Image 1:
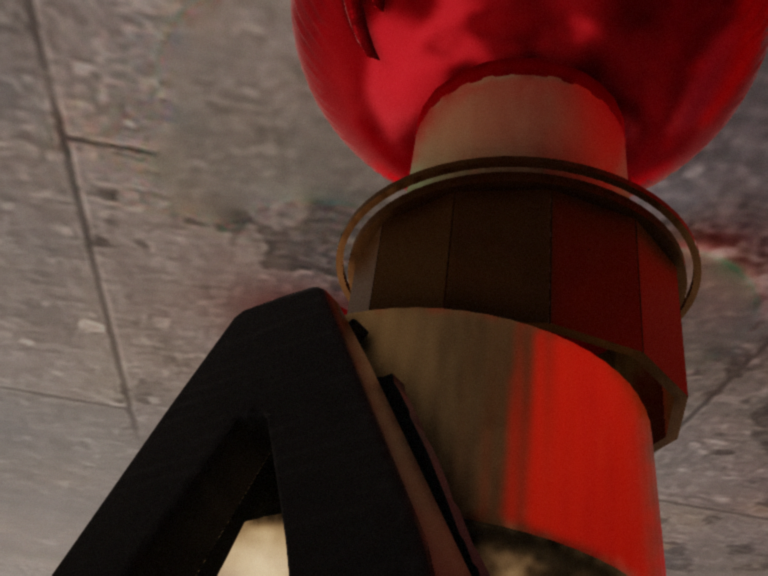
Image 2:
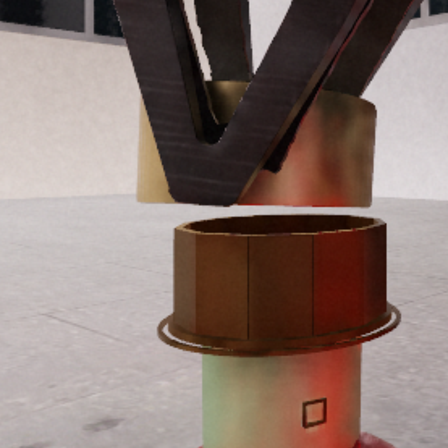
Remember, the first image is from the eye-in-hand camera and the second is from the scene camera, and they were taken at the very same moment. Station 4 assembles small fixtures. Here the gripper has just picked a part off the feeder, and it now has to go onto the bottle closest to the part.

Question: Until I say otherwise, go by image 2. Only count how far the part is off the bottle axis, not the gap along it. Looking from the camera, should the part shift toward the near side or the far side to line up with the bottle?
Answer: Near side

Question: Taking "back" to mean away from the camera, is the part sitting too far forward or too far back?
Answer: too far back

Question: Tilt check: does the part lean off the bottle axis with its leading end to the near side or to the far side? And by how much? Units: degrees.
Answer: 4° to the near side

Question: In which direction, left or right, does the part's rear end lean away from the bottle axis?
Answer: Right
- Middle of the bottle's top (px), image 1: (505, 413)
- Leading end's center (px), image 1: (443, 428)
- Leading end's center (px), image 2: (258, 205)
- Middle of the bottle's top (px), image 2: (284, 222)
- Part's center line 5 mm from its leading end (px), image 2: (259, 182)
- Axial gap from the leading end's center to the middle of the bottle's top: 3 mm
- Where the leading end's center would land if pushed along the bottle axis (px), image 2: (258, 220)
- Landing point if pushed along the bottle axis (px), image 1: (445, 404)
